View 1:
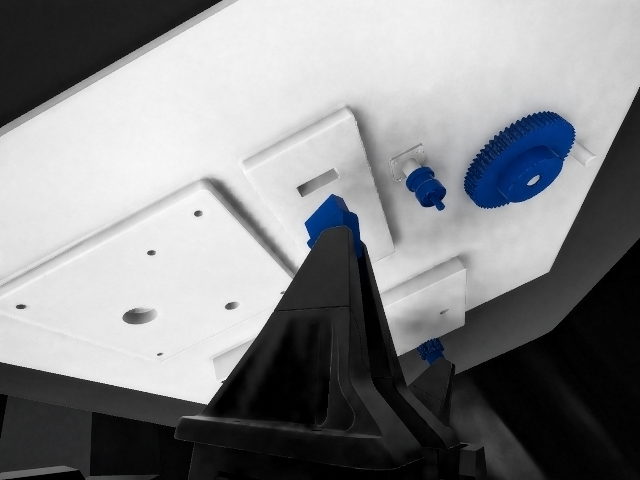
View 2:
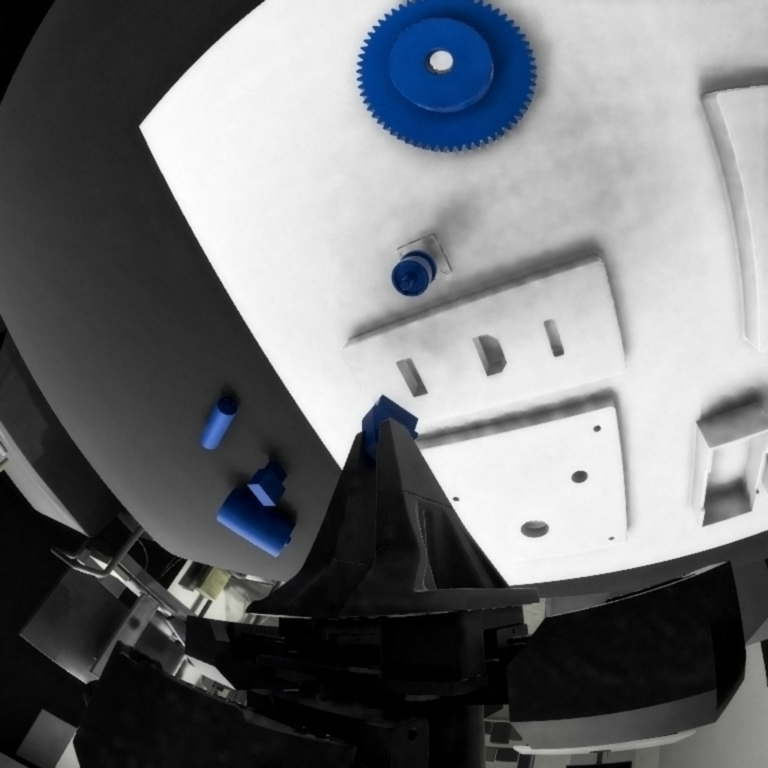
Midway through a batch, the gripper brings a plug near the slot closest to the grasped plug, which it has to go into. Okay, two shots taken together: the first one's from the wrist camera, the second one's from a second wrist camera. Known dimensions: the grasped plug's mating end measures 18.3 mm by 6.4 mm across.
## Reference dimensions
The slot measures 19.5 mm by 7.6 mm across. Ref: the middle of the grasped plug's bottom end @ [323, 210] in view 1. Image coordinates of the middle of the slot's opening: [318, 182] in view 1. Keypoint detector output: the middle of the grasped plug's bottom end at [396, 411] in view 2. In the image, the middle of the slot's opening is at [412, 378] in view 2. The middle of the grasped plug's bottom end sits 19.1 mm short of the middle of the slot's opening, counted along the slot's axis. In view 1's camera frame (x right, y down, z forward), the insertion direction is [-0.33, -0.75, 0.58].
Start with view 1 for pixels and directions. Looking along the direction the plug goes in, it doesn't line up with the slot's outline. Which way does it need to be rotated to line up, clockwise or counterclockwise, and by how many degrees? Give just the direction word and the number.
clockwise 30
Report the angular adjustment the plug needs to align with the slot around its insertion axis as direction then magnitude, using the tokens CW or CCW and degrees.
CW 30
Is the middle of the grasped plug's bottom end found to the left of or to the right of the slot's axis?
left
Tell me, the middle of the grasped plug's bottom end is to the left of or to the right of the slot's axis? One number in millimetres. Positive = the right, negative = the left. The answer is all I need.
-3.5
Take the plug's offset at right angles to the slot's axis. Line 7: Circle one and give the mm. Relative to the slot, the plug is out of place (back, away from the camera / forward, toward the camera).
Forward, toward the camera, 3.9 mm
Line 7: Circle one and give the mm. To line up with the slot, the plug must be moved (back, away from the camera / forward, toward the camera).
Back, away from the camera, 3.9 mm
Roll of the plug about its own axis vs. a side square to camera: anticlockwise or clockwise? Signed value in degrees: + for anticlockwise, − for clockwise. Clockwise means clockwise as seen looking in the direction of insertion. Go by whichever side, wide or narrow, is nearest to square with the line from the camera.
33
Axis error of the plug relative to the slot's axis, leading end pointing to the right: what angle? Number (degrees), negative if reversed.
1
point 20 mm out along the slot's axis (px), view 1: [334, 213]
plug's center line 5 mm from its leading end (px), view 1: [327, 219]
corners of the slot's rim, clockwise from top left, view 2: [395, 362], [410, 357], [428, 393], [413, 397]
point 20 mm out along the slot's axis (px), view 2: [400, 403]
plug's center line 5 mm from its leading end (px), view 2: [393, 418]
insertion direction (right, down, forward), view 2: [0.29, -0.53, 0.80]
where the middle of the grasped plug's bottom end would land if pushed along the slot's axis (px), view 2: [407, 386]
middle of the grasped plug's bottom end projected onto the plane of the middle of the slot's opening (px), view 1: [308, 180]
